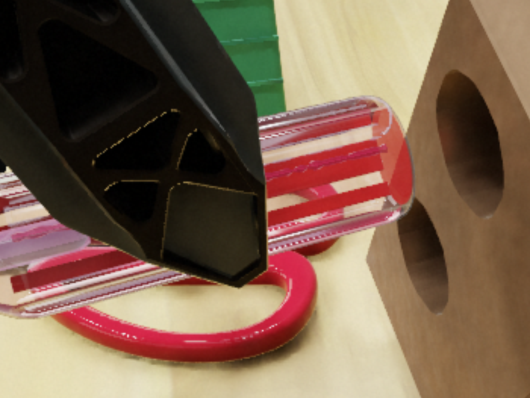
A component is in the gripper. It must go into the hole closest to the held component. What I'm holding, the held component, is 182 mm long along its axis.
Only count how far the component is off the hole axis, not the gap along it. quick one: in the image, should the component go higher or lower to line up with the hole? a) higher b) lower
b
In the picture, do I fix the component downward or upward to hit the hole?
Fix it downward in the picture.
